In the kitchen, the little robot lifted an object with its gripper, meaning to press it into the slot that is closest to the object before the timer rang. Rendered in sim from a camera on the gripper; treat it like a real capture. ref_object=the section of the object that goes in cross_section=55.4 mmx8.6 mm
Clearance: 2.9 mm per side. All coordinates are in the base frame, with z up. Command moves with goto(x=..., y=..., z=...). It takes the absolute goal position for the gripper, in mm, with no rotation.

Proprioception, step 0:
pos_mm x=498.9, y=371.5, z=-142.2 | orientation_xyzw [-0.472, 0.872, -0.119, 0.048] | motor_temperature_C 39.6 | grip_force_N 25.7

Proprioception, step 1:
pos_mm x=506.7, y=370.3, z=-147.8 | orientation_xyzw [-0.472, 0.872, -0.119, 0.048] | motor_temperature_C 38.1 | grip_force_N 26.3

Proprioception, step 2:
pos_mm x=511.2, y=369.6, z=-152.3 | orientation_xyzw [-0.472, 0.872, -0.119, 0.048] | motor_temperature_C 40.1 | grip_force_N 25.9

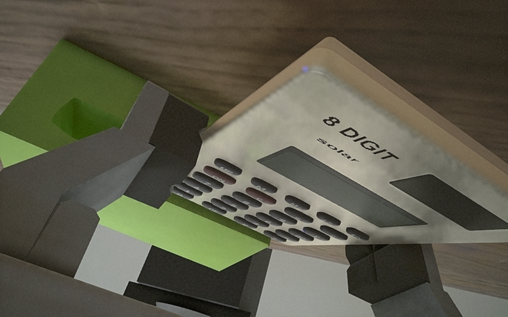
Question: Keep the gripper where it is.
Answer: goto(x=511.2, y=369.6, z=-152.3)
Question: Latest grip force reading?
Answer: 25.9 N
